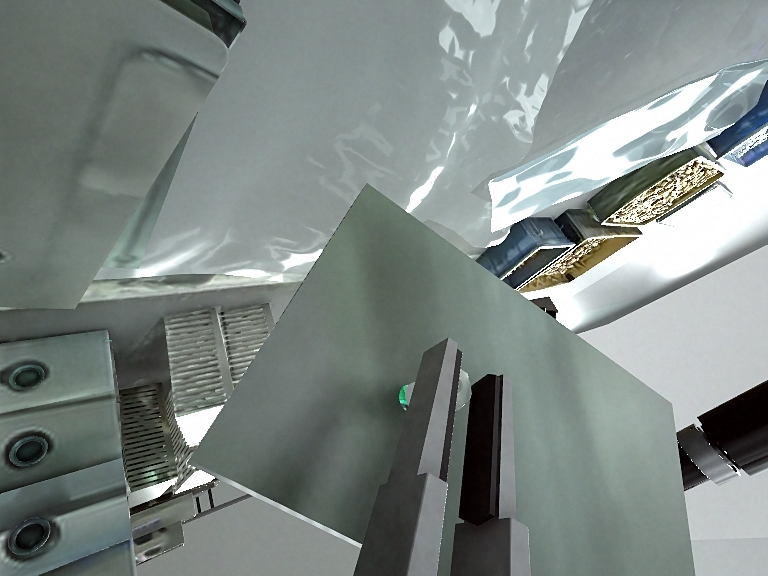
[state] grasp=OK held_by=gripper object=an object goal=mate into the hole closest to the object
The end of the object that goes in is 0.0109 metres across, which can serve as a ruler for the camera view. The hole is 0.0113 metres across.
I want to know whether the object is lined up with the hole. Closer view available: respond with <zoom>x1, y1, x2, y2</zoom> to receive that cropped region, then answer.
<zoom>350, 350, 450, 450</zoom>
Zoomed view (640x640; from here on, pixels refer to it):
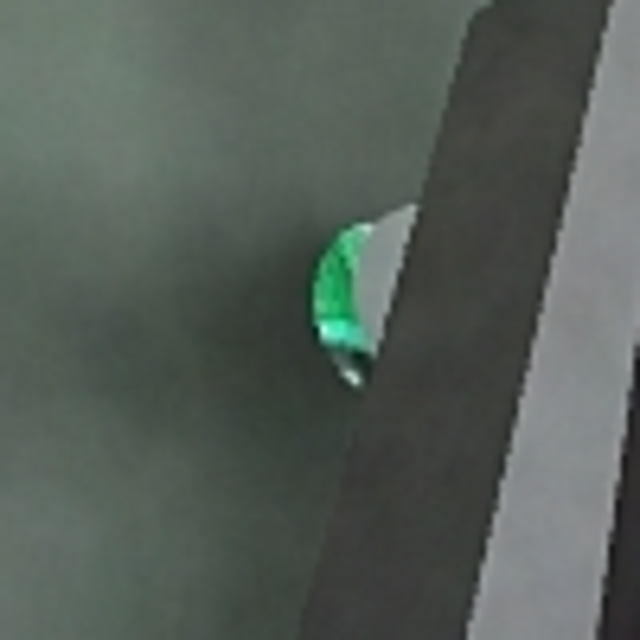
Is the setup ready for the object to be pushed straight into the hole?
No. Swing the object's back end 3° toward the top of the picture, pivoting on its leading end. Then slide it straight in.
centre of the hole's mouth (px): (391, 310)
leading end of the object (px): (419, 298)
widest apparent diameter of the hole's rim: 186 px
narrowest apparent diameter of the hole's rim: 146 px
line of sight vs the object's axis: 37°
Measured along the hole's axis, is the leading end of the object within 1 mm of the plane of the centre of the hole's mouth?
no
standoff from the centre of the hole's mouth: 3 mm
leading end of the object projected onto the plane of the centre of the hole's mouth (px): (390, 309)
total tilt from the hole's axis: 3°
